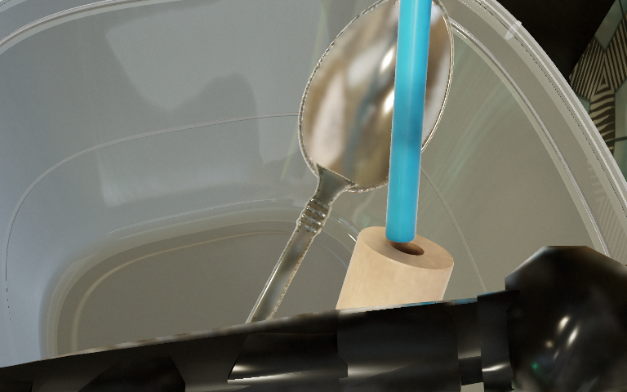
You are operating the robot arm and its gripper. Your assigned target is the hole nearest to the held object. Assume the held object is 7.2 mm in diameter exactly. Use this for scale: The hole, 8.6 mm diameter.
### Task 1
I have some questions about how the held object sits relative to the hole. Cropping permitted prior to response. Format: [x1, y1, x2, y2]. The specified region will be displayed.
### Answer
[330, 130, 490, 290]
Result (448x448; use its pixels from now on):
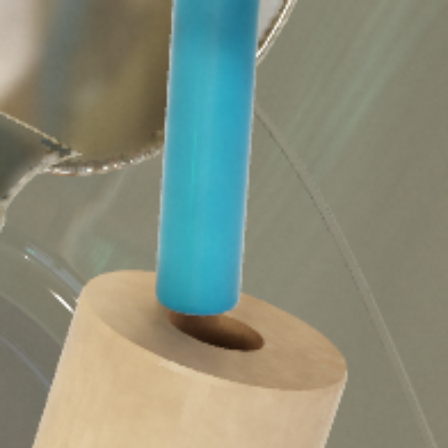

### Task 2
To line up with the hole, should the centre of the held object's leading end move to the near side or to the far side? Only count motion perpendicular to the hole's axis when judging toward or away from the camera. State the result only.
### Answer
near side

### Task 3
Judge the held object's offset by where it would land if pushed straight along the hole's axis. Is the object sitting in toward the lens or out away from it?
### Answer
out

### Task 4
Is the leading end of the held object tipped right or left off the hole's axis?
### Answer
right

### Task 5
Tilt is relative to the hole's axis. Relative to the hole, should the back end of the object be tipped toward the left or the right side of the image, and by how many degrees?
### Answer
Toward the right side, 13 degrees

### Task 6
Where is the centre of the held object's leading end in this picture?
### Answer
(196,307)

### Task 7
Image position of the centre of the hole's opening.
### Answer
(215,328)

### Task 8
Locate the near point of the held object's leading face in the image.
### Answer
(192,319)

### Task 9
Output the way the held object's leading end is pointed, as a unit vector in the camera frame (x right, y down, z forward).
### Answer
[-0.04, 0.97, 0.26]

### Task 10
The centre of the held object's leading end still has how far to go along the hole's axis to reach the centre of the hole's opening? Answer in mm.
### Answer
0.9 mm

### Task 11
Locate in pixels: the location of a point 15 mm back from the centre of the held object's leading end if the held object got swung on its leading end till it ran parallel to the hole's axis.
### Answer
(249,144)

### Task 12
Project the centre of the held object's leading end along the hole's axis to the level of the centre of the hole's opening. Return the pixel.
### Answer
(193,316)
